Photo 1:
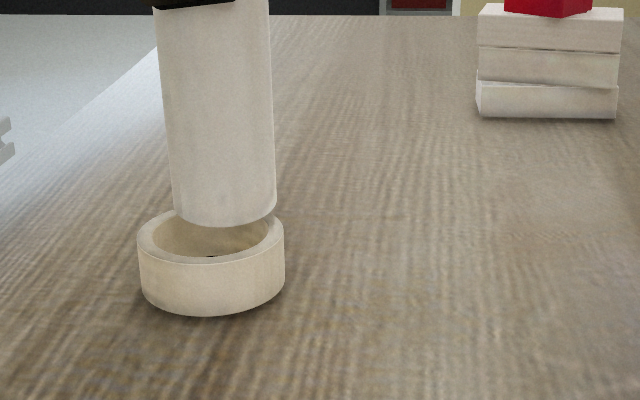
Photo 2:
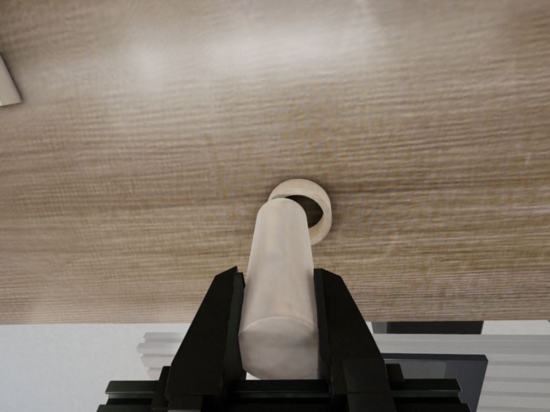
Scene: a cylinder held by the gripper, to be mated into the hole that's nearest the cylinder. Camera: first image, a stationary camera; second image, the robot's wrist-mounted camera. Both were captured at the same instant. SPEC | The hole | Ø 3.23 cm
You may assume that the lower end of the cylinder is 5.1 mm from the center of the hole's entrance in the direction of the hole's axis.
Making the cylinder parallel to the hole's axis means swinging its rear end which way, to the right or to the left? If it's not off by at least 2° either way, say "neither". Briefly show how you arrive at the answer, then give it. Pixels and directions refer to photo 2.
Leading end at (281,220)
50 mm back along its center line: (280,272)
If it were straight, that would be at (270,273)
The difference has a component of 10.3 px to the right
At about 2.25 px/mm, that's 10.3 / 2.25 = 4.6 mm
Its rear end leans asin(4.6 / 50) = 5° that way, so its leading end points to the left
So: left
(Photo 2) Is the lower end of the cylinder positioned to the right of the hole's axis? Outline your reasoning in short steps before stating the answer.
Leading end at (281,220), hole at (297,219)
Gap along the axis ≈ 5.1 mm
Pushed straight in, it lands at (282,216)
Its miss has a component of 15.2 px to the left
Scale that way ≈ 1.66 px/mm
Offset = 15.2 / 1.66 = 9.2 mm
So: no
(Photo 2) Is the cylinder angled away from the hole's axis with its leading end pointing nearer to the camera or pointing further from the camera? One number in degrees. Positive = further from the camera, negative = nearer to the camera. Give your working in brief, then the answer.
If it were straight, the cylinder would be seen about 29° from end-on
It's seen about 27° from end-on
Its rear end leans 29 - 27 = 2° nearer to the camera, so its leading end points further from the camera
So: +2
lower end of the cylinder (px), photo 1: (225,202)
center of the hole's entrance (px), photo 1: (210,231)
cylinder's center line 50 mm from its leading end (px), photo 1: (213,34)
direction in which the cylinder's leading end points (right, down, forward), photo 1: [0.01, 0.88, 0.47]
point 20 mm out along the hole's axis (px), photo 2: (295,237)
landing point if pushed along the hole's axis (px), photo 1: (226,218)
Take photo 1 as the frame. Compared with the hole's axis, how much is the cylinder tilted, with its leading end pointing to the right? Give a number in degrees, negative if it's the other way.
+1
